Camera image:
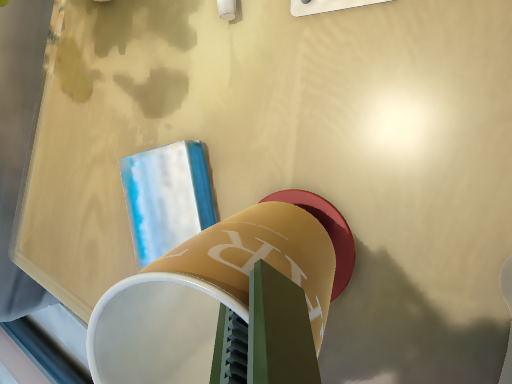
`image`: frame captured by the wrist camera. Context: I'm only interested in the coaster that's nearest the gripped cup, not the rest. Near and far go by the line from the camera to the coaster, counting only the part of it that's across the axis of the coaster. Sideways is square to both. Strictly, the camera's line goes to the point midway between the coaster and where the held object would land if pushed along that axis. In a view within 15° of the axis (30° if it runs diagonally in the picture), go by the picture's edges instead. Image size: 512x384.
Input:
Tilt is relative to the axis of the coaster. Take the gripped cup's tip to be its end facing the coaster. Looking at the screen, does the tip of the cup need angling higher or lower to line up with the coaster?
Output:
Lower

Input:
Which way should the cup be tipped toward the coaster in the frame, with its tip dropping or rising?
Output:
dropping

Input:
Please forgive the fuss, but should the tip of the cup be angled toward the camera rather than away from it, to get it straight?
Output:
Yes

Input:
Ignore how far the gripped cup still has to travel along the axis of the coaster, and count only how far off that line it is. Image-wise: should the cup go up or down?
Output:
Down

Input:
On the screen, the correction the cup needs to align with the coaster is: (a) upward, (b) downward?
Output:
(b) downward
